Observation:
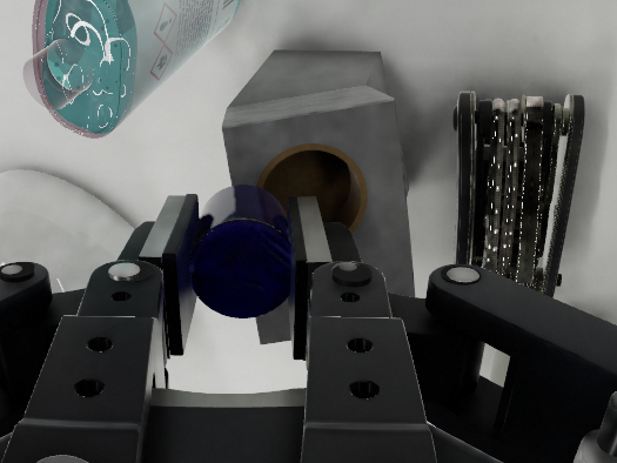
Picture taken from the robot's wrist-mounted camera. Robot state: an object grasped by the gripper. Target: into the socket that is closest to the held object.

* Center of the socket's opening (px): (311, 199)
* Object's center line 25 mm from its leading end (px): (243, 268)
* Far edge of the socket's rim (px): (318, 245)
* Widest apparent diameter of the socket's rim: 100 px
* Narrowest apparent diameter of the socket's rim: 95 px
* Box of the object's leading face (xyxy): [198, 184, 287, 266]
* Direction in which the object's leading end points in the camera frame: [0.01, -0.18, 0.98]
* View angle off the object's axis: 20.8°
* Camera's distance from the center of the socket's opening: 15.9 cm
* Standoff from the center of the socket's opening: 8.1 mm
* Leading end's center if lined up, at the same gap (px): (314, 208)
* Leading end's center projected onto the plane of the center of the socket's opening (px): (243, 217)
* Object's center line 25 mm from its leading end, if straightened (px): (242, 263)
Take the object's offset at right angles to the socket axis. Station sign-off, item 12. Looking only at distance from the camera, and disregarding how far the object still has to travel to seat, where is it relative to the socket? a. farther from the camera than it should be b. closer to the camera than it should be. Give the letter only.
a
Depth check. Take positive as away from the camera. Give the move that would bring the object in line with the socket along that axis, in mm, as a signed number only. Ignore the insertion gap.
-1.7
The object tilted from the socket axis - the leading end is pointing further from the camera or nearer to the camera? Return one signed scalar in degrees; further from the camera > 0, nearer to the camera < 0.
-2.5
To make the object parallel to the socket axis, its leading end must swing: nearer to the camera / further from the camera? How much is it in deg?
Further, 2.5°
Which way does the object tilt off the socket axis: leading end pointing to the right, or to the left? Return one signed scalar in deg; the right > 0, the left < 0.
0.0
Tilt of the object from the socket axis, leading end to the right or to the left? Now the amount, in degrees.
0.0°
